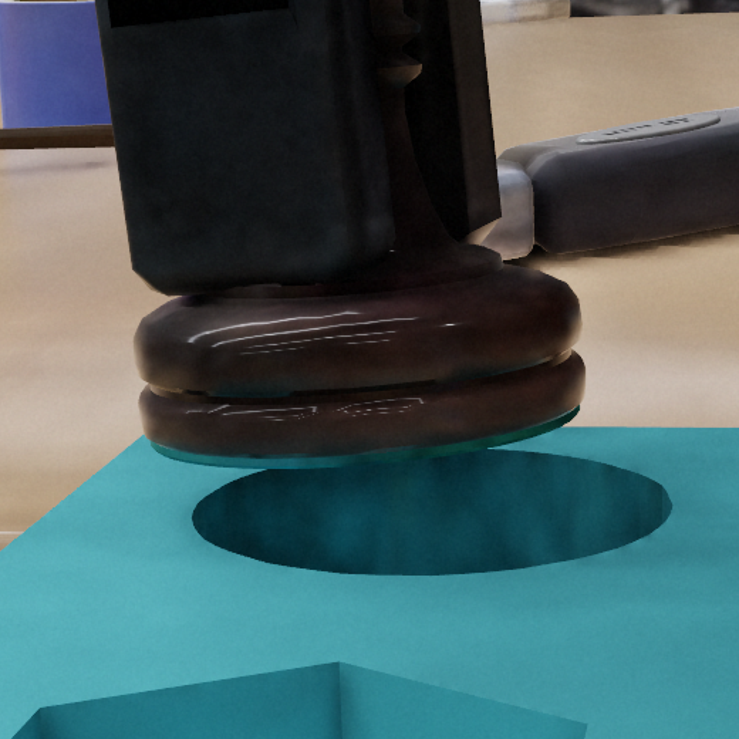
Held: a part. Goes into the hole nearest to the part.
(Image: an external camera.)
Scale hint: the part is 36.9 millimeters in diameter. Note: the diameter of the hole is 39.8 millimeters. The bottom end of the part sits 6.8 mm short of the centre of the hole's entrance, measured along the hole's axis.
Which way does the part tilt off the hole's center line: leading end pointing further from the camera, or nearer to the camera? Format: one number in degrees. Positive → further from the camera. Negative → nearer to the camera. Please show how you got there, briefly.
If it were straight, the part would be seen about 77° from end-on
It's seen about 80° from end-on
Its upper end leans 80 - 77 = 3° further from the camera, so its leading end points nearer to the camera
Answer: -3
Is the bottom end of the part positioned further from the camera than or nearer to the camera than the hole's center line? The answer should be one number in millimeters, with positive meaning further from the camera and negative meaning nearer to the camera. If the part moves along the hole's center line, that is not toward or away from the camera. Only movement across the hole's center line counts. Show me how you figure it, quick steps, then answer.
Leading end at [365, 425], hole at [430, 505]
Gap along the axis ≈ 6.8 mm
Pushed straight in, it lands at [368, 505]
Its miss has a component of 2.0 px further from the camera
Scale that way ≈ 3.15 px/mm
Offset = 2.0 / 3.15 = 0.6 mm
Answer: 0.6
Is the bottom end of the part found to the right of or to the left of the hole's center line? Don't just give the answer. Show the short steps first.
Leading end at [365, 425], hole at [430, 505]
Gap along the axis ≈ 6.8 mm
Pushed straight in, it lands at [368, 505]
Its miss has a component of 61.3 px to the left
Scale that way ≈ 12.03 px/mm
Offset = 61.3 / 12.03 = 5.1 mm
Answer: left
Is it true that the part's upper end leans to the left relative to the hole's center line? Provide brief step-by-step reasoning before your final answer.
Leading end at [365, 425]
10 mm back along its center line: [355, 305]
If it were straight, that would be at [361, 306]
The difference has a component of 6.0 px to the left
At about 12.26 px/mm, that's 6.0 / 12.26 = 0.5 mm
Its upper end leans asin(0.5 / 10) = 3° that way, so its leading end points to the right
Answer: yes
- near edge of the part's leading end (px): [363, 470]
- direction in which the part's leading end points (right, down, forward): [0.08, 0.98, 0.18]
